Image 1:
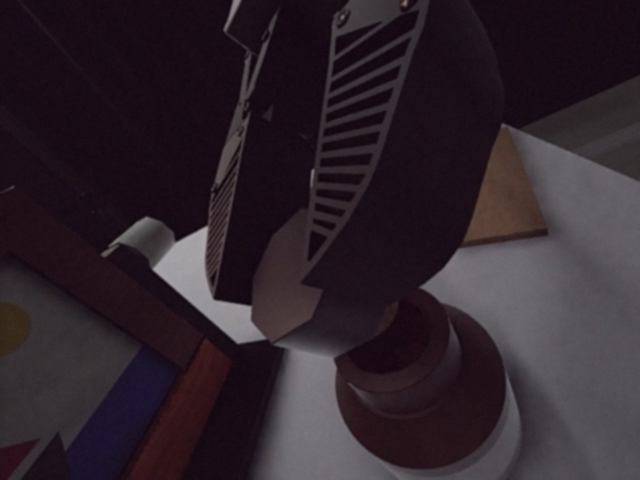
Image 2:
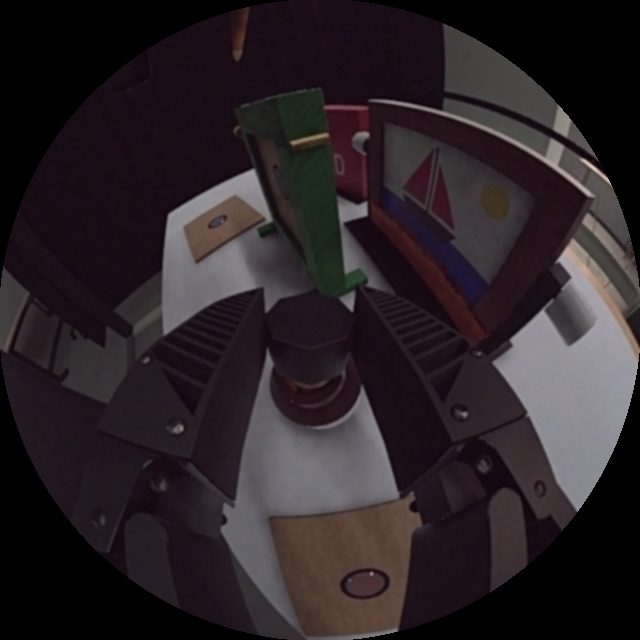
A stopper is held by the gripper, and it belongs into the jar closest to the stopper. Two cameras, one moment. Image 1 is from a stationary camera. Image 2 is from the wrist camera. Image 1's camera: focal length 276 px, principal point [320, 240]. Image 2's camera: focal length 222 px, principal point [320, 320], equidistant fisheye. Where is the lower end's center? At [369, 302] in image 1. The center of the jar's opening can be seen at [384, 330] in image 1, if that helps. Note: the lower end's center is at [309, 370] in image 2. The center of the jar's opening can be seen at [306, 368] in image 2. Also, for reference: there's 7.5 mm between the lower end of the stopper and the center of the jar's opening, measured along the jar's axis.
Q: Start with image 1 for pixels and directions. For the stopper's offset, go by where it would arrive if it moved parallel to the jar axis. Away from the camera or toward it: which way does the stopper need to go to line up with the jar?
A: toward
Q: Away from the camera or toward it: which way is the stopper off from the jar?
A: away
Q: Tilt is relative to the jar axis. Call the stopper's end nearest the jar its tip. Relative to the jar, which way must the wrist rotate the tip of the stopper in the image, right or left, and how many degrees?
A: Left, 23 degrees
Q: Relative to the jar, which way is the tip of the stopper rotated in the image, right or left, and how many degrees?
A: Right, 23 degrees
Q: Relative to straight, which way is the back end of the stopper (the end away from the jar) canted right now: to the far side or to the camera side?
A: Camera side
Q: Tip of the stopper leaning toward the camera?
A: No
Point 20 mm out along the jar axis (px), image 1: [354, 283]
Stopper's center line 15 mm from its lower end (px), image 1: [331, 286]
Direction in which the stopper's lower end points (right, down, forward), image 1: [0.74, 0.39, 0.55]
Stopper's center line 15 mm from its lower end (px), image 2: [309, 345]
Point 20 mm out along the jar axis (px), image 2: [296, 352]
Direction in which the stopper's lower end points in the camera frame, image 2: [-0.03, 0.80, 0.60]
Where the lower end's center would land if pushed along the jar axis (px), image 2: [312, 375]
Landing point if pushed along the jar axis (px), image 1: [379, 318]
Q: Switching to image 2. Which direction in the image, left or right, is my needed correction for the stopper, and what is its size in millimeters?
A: Left, 3 mm
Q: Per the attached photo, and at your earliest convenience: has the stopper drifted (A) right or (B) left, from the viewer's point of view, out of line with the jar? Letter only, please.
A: A
